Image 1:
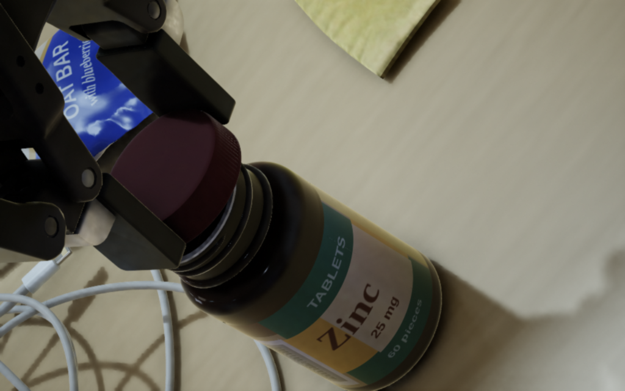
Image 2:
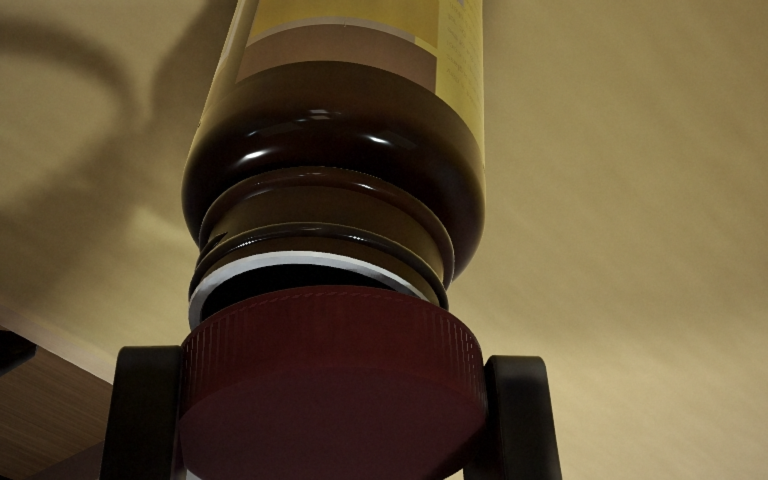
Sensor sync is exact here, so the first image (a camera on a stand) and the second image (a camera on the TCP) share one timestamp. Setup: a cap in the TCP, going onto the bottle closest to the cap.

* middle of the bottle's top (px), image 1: [187, 205]
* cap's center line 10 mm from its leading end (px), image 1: [159, 170]
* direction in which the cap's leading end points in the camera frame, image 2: [-0.06, -0.78, 0.62]
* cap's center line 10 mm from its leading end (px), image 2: [331, 441]
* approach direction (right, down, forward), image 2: [0.07, -0.75, 0.65]
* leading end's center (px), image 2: [330, 372]
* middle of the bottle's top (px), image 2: [315, 337]
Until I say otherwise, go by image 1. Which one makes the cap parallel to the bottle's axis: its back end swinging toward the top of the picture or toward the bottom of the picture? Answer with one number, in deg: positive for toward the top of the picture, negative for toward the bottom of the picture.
-7
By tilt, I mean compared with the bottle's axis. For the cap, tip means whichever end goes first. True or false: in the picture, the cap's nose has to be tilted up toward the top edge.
True
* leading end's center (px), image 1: [183, 189]
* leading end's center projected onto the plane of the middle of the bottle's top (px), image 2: [333, 346]
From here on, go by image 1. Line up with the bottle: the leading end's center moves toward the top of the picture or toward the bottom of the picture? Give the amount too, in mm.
3.1 mm down
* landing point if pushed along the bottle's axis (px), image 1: [194, 196]
